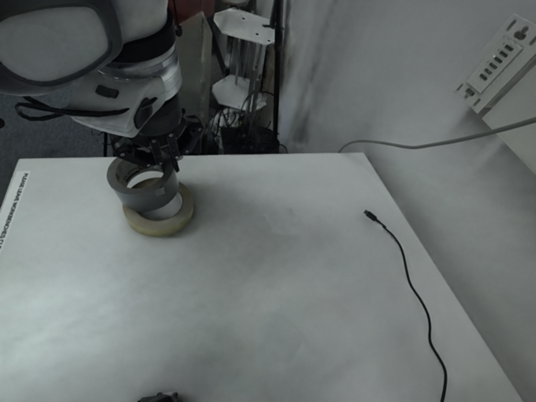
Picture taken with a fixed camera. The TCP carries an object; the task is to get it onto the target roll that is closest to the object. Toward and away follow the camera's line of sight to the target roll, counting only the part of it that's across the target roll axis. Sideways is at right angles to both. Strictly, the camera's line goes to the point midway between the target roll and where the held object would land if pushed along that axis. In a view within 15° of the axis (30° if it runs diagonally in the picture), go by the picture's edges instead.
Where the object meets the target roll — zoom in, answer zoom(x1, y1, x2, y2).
zoom(30, 120, 210, 300)
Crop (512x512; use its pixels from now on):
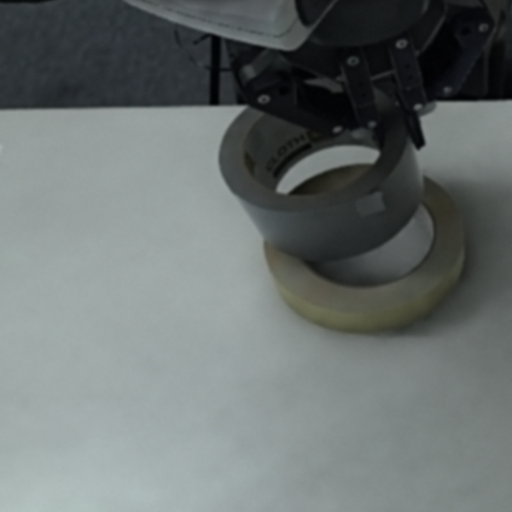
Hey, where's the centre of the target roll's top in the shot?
(367, 232)
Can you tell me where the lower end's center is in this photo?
(339, 192)
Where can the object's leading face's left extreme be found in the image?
(252, 212)
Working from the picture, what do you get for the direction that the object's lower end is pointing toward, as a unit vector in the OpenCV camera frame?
[-0.08, 0.56, 0.83]
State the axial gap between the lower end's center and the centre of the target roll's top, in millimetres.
8 mm
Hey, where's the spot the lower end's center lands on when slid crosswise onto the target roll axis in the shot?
(366, 225)
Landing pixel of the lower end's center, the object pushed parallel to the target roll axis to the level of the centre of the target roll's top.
(341, 200)
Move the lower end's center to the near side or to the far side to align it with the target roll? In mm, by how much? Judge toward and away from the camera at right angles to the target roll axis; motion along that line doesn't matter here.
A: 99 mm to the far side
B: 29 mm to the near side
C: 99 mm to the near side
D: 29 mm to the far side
B
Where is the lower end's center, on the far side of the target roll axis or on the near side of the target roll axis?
Far side
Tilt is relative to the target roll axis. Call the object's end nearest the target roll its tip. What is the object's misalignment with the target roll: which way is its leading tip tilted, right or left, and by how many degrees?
Right, 9 degrees
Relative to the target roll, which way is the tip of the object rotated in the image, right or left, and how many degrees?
Right, 9 degrees
